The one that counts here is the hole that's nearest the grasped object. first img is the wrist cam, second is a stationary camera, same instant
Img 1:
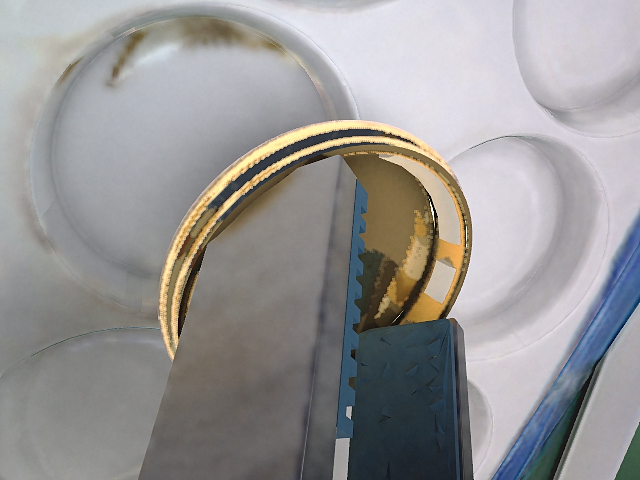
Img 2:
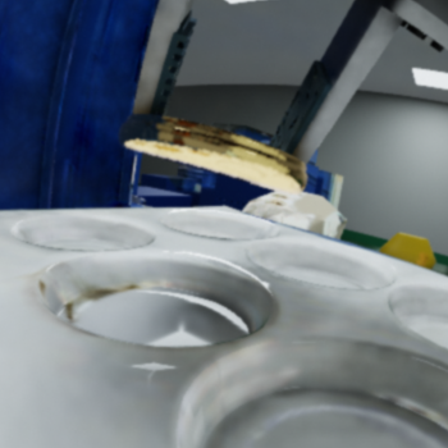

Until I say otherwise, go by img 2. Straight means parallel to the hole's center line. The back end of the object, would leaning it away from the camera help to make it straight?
No
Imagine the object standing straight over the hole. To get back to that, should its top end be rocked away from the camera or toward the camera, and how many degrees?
Toward the camera, 2 degrees.
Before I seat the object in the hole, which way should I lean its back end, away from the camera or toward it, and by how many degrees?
Toward the camera, by 2 degrees.
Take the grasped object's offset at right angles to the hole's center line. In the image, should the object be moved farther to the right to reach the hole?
No
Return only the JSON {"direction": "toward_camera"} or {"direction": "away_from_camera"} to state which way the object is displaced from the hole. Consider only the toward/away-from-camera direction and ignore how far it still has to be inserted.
{"direction": "away_from_camera"}
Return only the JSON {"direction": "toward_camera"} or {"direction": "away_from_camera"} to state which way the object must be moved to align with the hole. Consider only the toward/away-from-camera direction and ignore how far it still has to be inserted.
{"direction": "toward_camera"}
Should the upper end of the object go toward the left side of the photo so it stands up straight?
Yes
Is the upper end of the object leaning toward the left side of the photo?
No
